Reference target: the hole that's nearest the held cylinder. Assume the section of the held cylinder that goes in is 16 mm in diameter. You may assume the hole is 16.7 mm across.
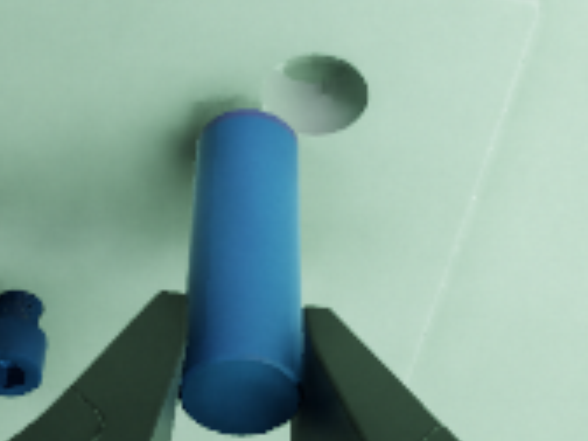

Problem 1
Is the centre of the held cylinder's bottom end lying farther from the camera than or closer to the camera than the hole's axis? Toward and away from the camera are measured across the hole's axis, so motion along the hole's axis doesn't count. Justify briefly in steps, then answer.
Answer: Leading end at x=247, y=146, hole at x=314, y=96
Gap along the axis ≈ 7.4 mm
Pushed straight in, it lands at x=248, y=115
Its miss has a component of 19.5 px farther from the camera
Scale that way ≈ 4.76 px/mm
Offset = 19.5 / 4.76 = 4.1 mm
Answer: Farther
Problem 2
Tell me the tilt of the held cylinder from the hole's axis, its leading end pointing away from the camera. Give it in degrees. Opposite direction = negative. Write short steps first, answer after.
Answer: If it were straight, the held cylinder would be seen about 42° from end-on
It's seen about 41° from end-on
Its tail end leans 42 - 41 = 1° closer to the camera, so its leading end points farther from the camera
Answer: 1
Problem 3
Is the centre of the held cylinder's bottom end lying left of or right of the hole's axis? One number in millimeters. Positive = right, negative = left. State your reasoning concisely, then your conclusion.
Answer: Leading end at x=247, y=146, hole at x=314, y=96
Gap along the axis ≈ 7.4 mm
Pushed straight in, it lands at x=248, y=115
Its miss has a component of 65.9 px left
Scale that way ≈ 6.23 px/mm
Offset = 65.9 / 6.23 = 10.6 mm
Answer: -10.6
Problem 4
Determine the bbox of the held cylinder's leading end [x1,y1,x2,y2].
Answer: [197, 107, 298, 184]
